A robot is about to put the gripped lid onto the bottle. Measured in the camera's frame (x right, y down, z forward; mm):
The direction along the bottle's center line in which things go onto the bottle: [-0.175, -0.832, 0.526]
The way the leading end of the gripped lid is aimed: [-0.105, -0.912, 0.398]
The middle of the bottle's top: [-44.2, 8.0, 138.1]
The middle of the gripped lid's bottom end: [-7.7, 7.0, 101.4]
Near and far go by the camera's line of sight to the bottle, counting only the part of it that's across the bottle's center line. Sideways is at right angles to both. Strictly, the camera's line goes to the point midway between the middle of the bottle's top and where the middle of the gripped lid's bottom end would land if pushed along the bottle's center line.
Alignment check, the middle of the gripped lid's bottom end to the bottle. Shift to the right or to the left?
left

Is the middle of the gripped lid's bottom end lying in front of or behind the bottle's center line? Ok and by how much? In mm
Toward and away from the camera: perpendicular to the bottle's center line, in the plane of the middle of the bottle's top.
in front, 35.9 mm

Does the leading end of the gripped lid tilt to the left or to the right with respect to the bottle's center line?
right

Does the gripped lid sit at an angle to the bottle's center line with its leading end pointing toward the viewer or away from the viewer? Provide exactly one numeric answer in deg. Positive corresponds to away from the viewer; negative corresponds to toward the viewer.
-9
